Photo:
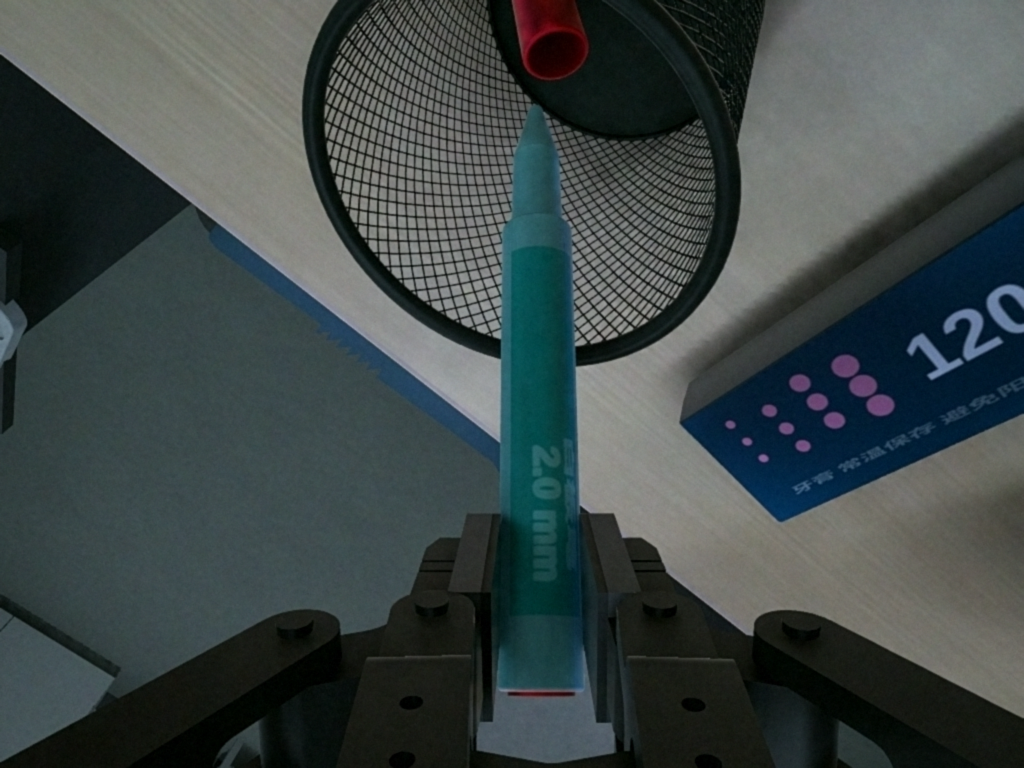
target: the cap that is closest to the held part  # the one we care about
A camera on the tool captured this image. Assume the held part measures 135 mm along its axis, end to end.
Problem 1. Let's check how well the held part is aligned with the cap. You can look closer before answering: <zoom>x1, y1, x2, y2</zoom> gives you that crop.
<zoom>430, 30, 650, 250</zoom>
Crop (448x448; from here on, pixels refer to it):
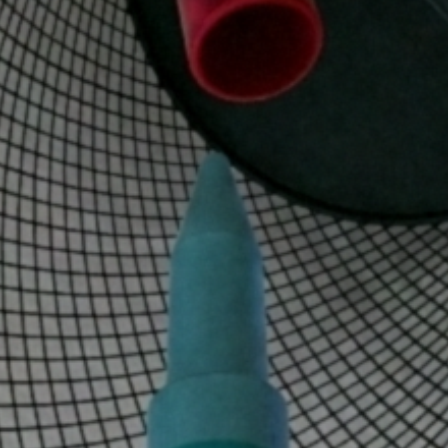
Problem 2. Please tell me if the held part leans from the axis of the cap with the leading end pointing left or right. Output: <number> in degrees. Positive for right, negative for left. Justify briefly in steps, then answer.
Leading end at (215, 159)
30 mm back along its center line: (217, 370)
If it were straight, that would be at (260, 358)
The difference has a component of 45.3 px left
At about 8.81 px/mm, that's 45.3 / 8.81 = 5.1 mm
Its back end leans asin(5.1 / 30) = 10° that way, so its leading end points right
=> 10
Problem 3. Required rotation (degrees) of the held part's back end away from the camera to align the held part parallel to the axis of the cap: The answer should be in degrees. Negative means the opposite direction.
-1
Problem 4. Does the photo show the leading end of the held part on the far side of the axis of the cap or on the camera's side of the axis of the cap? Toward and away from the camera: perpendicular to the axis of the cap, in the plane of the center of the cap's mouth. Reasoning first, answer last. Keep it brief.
Leading end at (215, 159), cap at (256, 50)
Gap along the axis ≈ 11.6 mm
Pushed straight in, it lands at (199, 89)
Its miss has a component of 20.4 px away from the camera
Scale that way ≈ 6.21 px/mm
Offset = 20.4 / 6.21 = 3.3 mm
=> Far side
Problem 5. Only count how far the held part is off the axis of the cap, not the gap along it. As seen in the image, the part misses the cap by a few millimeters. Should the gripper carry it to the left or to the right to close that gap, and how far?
To the right, 7.9 mm
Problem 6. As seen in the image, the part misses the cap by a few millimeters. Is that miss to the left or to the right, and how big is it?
To the left, 7.9 mm
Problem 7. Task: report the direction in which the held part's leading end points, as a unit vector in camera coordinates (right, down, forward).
[0.00, -0.93, 0.36]
